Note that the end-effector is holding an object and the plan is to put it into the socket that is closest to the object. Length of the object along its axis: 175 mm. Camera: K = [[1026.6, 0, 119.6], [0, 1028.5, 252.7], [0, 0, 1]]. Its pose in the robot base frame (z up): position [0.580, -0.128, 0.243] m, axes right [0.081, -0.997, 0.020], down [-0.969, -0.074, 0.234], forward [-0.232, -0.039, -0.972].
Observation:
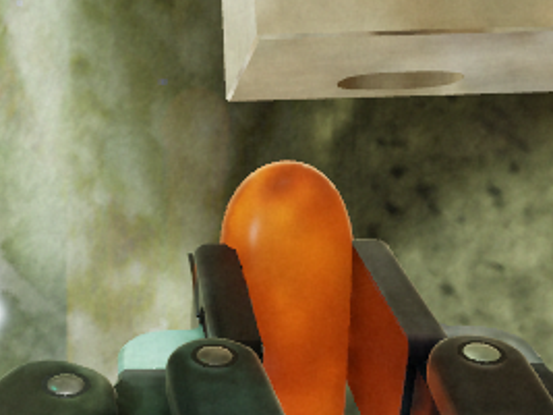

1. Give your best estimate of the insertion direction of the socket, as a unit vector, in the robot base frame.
[0.95, 0.10, -0.31]
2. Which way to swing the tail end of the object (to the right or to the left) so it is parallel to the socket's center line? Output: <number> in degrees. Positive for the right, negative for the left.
+1
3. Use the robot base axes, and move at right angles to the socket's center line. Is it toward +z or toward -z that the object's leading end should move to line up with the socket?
-z
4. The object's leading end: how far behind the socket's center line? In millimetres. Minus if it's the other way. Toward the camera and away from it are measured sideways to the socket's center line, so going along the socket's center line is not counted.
-18
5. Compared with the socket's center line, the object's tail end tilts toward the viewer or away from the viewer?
Away
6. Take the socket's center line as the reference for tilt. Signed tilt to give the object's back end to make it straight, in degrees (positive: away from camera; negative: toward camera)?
-5°
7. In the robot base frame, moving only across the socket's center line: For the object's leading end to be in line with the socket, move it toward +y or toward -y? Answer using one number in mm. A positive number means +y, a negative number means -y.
-24
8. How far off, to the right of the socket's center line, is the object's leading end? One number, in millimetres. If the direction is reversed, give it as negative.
-20
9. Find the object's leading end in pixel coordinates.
(284, 160)
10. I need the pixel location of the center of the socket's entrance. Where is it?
(399, 80)
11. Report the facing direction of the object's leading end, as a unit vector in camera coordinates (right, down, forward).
[-0.04, -1.00, -0.01]
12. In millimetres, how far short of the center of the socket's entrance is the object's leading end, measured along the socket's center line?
16 mm
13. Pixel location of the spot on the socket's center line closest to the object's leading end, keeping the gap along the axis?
(404, 169)
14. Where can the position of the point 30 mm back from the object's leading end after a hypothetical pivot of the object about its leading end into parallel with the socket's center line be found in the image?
(293, 345)
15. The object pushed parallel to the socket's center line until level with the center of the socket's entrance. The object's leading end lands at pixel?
(280, 65)
